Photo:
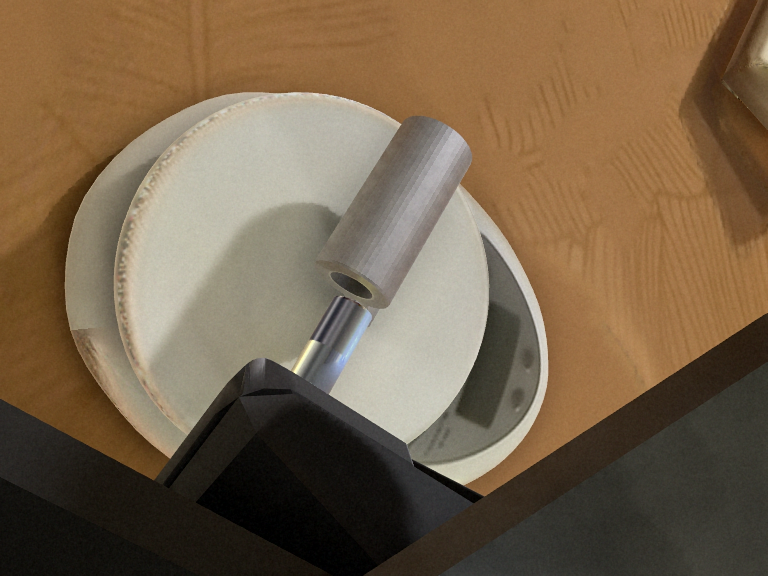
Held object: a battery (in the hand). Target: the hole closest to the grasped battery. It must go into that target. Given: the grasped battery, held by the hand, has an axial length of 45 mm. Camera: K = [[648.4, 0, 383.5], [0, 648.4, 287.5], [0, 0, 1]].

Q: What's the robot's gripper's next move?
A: Shift the battery 3.0 mm left and 8.3 mm away from the camera. Then push it straight in.
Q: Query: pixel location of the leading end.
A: (355, 302)
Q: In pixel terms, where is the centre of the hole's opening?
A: (350, 285)
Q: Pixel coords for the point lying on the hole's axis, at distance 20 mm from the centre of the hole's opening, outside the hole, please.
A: (308, 355)
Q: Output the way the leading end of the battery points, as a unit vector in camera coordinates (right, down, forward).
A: [0.47, -0.83, 0.31]
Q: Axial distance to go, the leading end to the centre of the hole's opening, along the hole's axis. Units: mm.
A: 5.4 mm
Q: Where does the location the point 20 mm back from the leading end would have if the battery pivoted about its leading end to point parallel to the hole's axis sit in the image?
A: (310, 378)
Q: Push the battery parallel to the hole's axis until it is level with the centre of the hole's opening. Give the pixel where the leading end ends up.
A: (366, 283)
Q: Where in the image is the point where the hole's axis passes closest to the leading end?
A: (339, 303)
